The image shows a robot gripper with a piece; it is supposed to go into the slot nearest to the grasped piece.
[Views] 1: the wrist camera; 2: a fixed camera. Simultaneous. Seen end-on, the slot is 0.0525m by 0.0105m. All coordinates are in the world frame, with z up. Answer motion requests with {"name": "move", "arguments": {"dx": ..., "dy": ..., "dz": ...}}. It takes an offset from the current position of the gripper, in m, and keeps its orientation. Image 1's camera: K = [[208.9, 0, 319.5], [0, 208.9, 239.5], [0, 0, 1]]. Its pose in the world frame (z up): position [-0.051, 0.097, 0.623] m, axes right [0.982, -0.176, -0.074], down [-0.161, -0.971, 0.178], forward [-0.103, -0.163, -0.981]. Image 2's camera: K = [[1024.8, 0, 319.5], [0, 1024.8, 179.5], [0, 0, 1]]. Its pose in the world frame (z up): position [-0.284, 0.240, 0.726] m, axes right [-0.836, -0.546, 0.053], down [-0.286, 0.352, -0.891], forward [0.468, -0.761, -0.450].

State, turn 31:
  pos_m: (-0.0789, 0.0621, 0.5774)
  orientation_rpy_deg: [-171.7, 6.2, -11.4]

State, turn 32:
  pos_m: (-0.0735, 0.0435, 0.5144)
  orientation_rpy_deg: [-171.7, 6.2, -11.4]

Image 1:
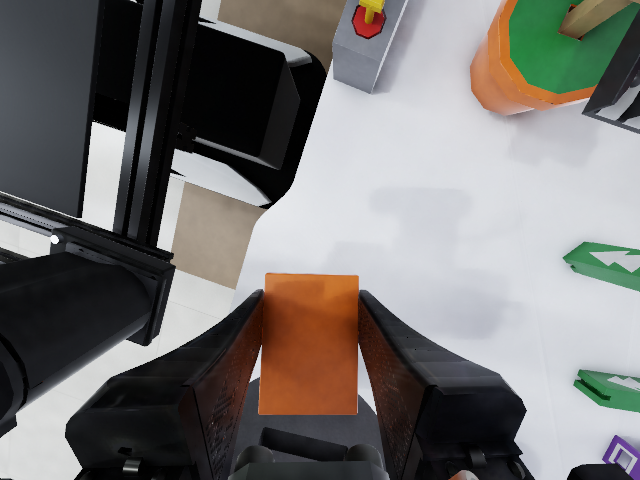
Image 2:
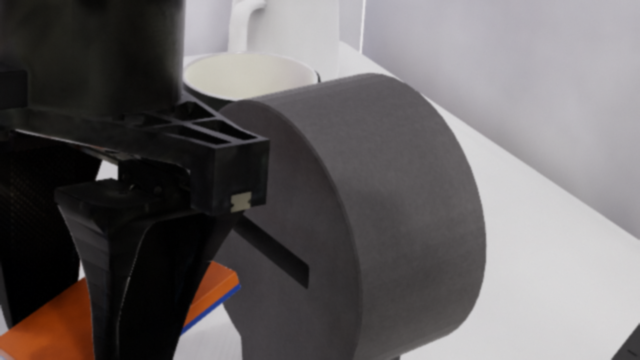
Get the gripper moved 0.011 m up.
{"name": "move", "arguments": {"dx": 0.0000, "dy": 0.0000, "dz": 0.0110}}
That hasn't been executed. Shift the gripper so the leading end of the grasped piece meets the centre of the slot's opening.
{"name": "move", "arguments": {"dx": -0.0096, "dy": -0.0327, "dz": -0.0072}}
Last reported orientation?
[-171.7, 6.2, -11.4]
